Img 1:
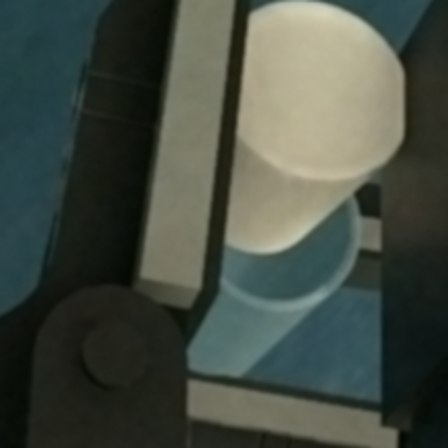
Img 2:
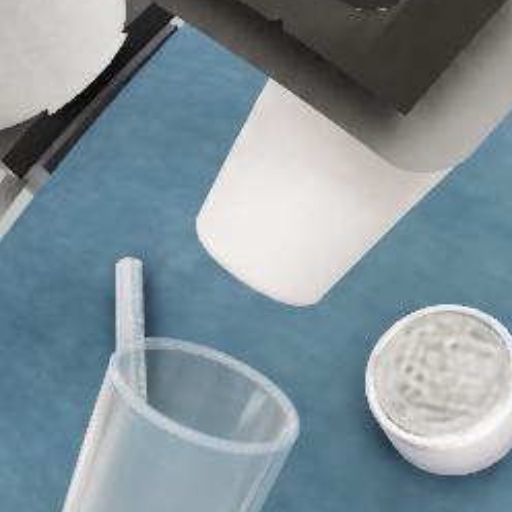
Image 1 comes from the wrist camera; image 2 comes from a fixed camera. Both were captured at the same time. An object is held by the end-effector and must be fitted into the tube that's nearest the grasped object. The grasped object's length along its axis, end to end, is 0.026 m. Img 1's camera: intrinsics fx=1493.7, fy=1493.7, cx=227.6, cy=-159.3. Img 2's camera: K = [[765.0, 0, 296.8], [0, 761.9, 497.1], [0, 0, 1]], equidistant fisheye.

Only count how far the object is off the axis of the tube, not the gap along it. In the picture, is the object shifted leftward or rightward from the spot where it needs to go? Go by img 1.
It's shifted leftward.
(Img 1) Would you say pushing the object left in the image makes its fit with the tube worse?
Yes
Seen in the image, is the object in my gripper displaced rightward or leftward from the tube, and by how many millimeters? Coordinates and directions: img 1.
Leftward, 5.2 mm
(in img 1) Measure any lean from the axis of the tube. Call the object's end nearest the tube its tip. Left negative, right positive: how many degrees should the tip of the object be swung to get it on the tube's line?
5°
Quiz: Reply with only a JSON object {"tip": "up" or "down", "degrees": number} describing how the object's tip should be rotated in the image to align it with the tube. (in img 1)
{"tip": "up", "degrees": 10}
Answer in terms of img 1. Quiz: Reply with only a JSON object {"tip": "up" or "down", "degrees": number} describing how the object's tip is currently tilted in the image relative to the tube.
{"tip": "down", "degrees": 10}
